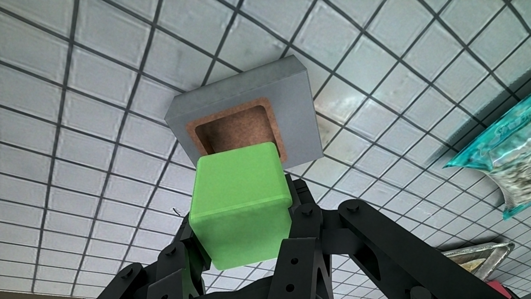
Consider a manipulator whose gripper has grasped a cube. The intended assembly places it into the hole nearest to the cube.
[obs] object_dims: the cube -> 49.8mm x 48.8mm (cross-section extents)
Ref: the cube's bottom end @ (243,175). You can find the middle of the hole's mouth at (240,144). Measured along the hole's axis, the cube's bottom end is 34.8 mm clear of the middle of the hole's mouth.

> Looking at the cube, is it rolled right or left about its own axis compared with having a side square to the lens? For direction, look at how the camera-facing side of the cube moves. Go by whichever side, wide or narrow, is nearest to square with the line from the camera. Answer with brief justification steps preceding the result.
Across its leading end, its midline runs from (209,182) to (278,167)
Square to the camera, that would run from (208,178) to (278,171)
So it's rolled about 9° left
So: Left

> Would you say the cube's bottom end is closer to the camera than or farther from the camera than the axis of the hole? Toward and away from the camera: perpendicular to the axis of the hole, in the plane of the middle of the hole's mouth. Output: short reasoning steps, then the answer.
Leading end at (243,175), hole at (240,144)
Gap along the axis ≈ 34.8 mm
Pushed straight in, it lands at (241,146)
Its miss has a component of 2.6 px farther from the camera
Scale that way ≈ 1.03 px/mm
Offset = 2.6 / 1.03 = 2.5 mm
So: Farther

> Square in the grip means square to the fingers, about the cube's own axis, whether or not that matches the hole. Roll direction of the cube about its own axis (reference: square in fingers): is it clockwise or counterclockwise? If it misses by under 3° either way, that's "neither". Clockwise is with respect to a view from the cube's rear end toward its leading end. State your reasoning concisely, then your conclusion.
Across its leading end, its midline runs from (209,182) to (278,167)
Square in the fingers, that would run from (210,185) to (277,165)
So it's rolled about 6° clockwise
So: Clockwise

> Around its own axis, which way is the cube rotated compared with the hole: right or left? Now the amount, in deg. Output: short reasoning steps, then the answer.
Across its leading end, its midline runs from (209,182) to (278,167)
Matched to the hole, that would run from (211,185) to (277,164)
So it's rolled about 7° right
So: Right, 7°
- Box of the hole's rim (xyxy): [192, 103, 281, 178]
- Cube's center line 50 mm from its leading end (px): (249,239)
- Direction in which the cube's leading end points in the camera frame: [-0.14, -0.57, 0.81]
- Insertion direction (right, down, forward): [-0.13, -0.57, 0.81]
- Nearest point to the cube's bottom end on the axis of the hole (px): (242,172)
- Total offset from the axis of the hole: 2.6 mm
